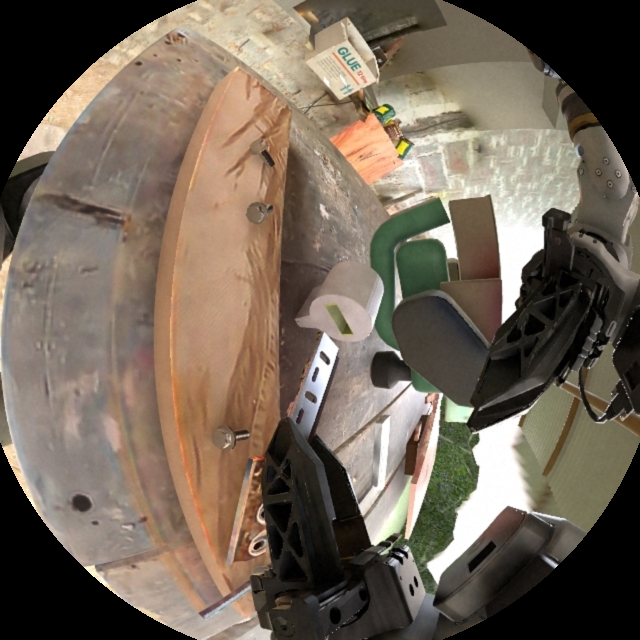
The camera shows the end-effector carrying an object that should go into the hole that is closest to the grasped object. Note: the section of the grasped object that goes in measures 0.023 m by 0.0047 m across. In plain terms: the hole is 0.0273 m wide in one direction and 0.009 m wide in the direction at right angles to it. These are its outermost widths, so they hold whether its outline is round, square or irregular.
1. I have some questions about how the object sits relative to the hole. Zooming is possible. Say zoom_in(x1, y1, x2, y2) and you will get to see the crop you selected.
zoom_in(210, 230, 430, 450)
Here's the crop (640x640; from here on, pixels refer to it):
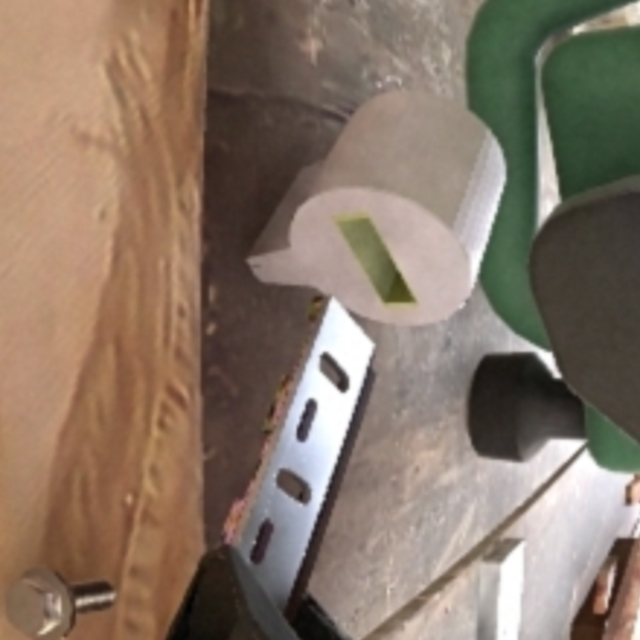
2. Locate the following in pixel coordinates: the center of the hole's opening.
[377, 263]
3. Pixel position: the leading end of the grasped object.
[349, 326]
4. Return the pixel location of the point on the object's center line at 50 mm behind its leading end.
[271, 547]
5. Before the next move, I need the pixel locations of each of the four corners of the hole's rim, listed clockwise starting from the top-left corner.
[336, 221], [370, 217], [415, 301], [383, 303]
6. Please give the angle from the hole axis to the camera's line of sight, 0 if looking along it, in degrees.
51°
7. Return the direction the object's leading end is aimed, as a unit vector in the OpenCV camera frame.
[0.31, -0.78, 0.54]
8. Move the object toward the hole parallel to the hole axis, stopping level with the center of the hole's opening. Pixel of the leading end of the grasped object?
[379, 262]
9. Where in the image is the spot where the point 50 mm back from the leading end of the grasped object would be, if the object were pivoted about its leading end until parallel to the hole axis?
[252, 534]
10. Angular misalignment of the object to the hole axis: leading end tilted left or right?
Left
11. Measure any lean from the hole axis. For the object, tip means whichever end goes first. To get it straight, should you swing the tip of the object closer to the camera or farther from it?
farther
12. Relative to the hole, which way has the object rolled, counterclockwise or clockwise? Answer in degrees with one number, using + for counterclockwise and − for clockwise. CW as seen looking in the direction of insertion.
1
